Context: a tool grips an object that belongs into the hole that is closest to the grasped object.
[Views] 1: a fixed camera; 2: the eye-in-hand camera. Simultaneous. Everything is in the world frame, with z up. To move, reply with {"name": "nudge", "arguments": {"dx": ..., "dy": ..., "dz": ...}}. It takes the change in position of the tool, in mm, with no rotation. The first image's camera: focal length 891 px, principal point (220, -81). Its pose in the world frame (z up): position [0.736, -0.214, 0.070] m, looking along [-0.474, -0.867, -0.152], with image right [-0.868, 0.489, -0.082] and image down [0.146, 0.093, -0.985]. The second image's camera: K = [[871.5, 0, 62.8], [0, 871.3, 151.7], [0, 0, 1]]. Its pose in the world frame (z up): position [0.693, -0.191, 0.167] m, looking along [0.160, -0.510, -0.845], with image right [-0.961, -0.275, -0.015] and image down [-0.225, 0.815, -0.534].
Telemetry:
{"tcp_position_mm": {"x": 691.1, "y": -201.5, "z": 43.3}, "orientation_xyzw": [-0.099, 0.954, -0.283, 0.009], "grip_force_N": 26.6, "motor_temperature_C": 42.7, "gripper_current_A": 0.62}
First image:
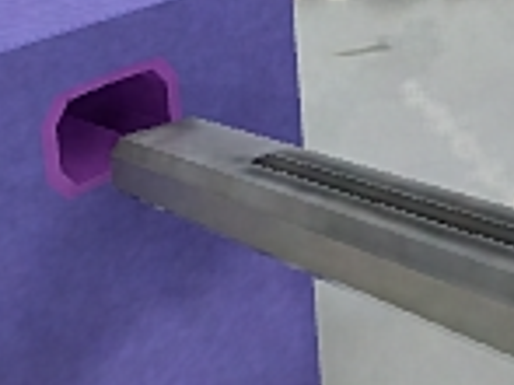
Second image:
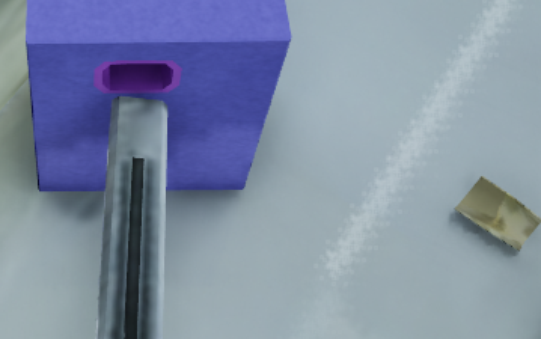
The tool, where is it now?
{"x": 691.1, "y": -201.5, "z": 43.3}

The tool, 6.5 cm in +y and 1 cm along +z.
{"name": "nudge", "arguments": {"dx": 0.0, "dy": 65.0, "dz": 10.0}}
